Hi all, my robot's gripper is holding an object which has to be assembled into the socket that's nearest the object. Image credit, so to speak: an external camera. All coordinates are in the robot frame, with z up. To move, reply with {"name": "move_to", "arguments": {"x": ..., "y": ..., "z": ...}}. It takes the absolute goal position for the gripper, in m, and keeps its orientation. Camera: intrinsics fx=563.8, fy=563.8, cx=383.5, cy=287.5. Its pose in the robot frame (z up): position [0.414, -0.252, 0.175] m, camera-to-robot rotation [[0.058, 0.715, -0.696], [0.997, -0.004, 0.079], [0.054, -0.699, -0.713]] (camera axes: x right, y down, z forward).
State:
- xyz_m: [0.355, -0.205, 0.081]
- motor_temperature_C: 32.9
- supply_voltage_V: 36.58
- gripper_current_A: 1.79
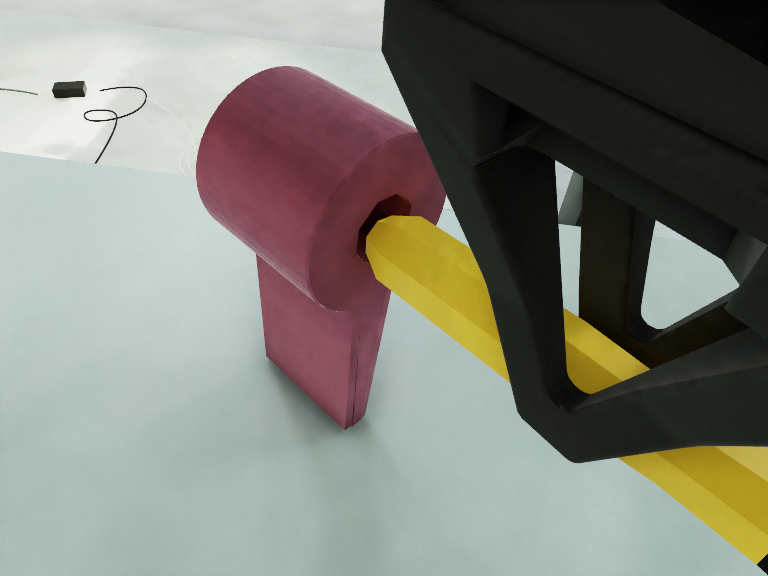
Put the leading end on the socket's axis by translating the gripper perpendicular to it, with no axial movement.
{"name": "move_to", "arguments": {"x": 0.354, "y": -0.204, "z": 0.082}}
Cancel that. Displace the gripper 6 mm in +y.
{"name": "move_to", "arguments": {"x": 0.355, "y": -0.199, "z": 0.081}}
